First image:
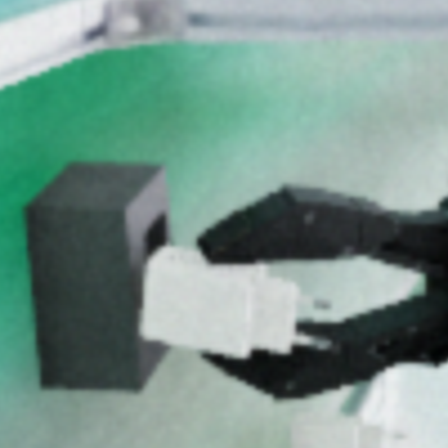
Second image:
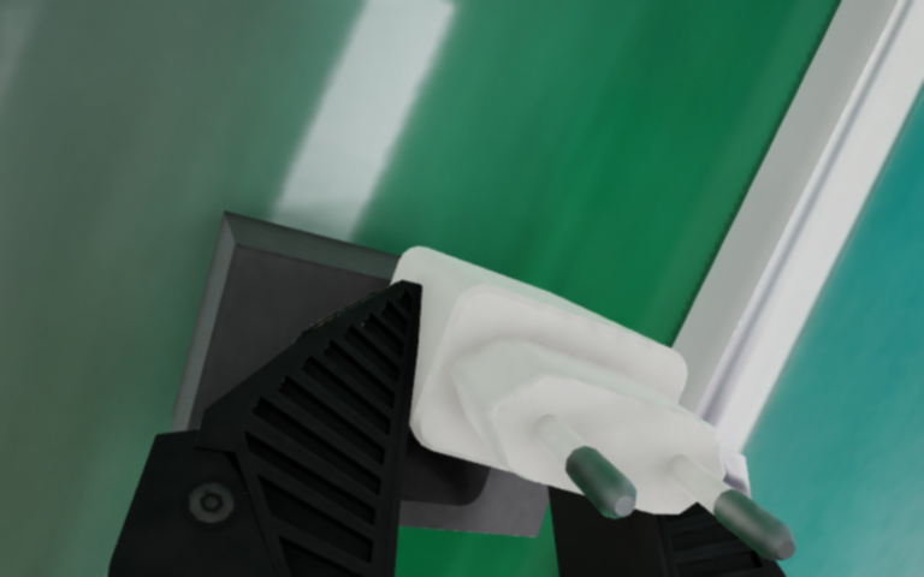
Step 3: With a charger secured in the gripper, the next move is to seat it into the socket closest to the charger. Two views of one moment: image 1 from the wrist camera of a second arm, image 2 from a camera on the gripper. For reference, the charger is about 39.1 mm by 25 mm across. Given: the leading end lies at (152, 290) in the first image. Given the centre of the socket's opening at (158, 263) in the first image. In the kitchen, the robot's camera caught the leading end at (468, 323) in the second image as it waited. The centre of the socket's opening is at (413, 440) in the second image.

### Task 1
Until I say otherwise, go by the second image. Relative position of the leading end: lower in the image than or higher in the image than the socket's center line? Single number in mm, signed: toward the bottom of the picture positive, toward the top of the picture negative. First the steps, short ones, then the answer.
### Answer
Leading end at (468, 323), socket at (413, 440)
Gap along the axis ≈ 8.2 mm
Pushed straight in, it lands at (455, 313)
Its miss has a component of 120.3 px toward the top of the picture
Scale that way ≈ 4.03 px/mm
Offset = 120.3 / 4.03 = 29.9 mm
=> -29.9

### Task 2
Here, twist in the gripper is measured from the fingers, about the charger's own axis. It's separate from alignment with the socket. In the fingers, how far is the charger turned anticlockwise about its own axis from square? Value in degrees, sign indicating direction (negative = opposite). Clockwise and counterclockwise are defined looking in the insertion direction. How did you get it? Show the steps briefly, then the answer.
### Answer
Across its leading end, its midline runs from (448, 376) to (489, 269)
Square in the fingers, that would run from (447, 375) to (490, 270)
So it's rolled about 2° anticlockwise
=> 2

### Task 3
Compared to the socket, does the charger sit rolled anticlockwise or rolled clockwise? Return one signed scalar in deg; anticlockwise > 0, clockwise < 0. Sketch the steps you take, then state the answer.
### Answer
Across its leading end, its midline runs from (448, 376) to (489, 269)
Matched to the socket, that would run from (452, 377) to (485, 268)
So it's rolled about 4° clockwise
=> -4

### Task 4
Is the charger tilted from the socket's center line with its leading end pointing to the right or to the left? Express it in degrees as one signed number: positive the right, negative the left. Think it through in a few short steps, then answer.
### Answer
Leading end at (468, 323)
50 mm back along its center line: (553, 395)
If it were straight, that would be at (590, 414)
The difference has a component of 37.4 px to the left
At about 5.93 px/mm, that's 37.4 / 5.93 = 6.3 mm
Its rear end leans asin(6.3 / 50) = 7° that way, so its leading end points to the right
=> 7

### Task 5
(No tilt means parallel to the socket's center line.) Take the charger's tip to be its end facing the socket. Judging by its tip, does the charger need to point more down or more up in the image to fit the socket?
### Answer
up
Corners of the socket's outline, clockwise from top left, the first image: (164, 207), (171, 291), (151, 320), (144, 233)
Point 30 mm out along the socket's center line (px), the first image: (215, 264)
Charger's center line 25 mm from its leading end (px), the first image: (201, 300)
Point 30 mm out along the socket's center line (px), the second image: (458, 506)
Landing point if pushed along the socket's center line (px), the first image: (136, 290)

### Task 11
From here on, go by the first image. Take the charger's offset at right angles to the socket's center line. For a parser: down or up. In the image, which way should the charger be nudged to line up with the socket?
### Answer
up

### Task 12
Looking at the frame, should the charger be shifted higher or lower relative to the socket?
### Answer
Higher
